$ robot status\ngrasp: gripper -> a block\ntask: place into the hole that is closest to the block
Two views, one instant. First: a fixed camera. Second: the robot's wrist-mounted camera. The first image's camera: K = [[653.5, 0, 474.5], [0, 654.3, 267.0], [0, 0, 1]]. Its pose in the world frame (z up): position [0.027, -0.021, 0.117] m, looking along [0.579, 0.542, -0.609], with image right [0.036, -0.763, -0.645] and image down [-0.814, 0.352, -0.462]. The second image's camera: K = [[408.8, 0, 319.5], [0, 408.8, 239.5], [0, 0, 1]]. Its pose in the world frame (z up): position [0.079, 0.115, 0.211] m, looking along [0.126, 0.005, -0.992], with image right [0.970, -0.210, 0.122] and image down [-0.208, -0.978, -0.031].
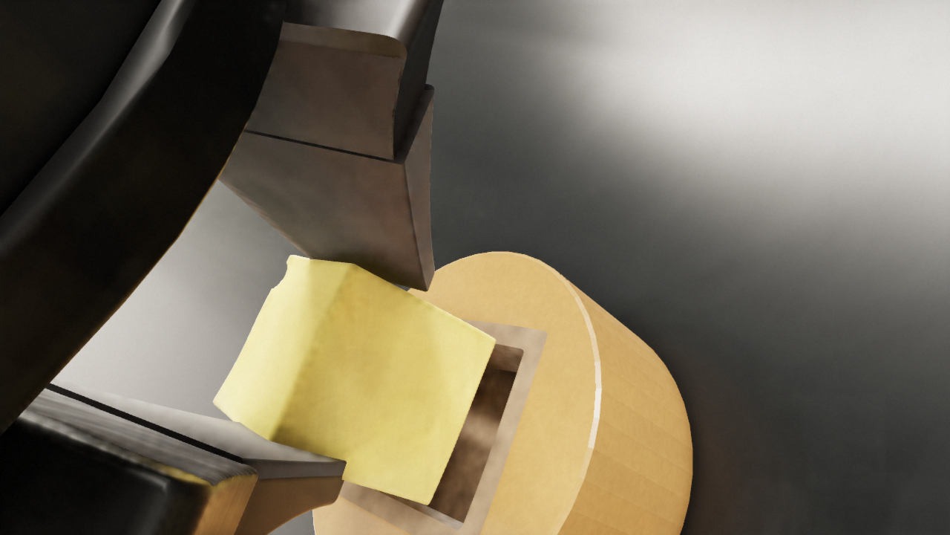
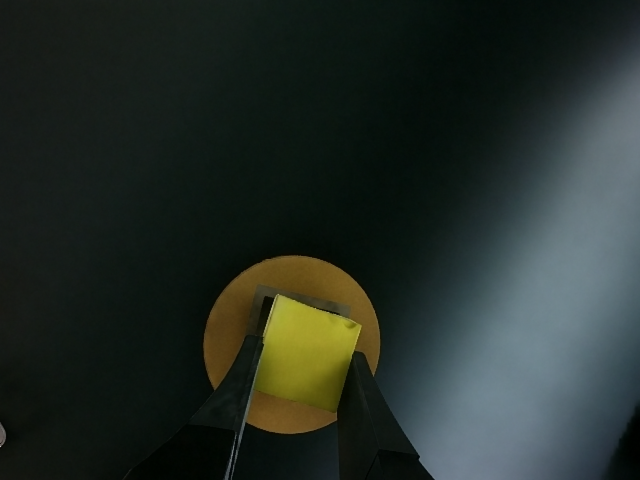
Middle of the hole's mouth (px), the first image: [434, 417]
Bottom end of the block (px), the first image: [421, 401]
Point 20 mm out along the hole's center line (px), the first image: [364, 384]
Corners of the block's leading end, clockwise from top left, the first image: [413, 318], [500, 338], [431, 508], [352, 454]
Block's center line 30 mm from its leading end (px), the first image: [297, 348]
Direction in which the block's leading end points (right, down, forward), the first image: [0.72, 0.44, 0.53]
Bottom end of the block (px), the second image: [299, 344]
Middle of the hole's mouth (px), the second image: [294, 344]
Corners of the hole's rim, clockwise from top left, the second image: [263, 295], [341, 311], [324, 392], [245, 377]
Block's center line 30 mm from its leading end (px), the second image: [305, 353]
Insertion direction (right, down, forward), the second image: [-0.12, 0.03, 0.99]
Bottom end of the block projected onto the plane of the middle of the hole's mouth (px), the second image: [298, 342]
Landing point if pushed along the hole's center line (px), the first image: [434, 407]
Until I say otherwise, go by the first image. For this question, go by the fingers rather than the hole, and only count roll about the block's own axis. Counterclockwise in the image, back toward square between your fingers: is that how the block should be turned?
Yes
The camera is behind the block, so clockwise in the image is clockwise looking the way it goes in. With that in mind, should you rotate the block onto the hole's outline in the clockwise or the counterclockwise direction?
Rotate it in the counterclockwise direction.
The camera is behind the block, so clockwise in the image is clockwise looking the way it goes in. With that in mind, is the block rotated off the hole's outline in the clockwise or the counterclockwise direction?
It's rotated off in the clockwise direction.
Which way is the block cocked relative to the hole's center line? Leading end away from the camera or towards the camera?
Towards
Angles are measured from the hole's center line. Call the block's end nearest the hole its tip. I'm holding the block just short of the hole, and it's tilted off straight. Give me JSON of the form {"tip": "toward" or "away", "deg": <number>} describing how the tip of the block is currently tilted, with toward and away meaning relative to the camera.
{"tip": "toward", "deg": 6.1}
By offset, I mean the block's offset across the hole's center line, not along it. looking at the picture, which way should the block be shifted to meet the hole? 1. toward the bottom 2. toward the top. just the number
1
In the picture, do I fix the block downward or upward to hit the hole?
Fix it downward in the picture.
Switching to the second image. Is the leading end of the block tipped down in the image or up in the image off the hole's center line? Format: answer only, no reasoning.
Down
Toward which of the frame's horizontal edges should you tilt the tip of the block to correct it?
Toward the top edge
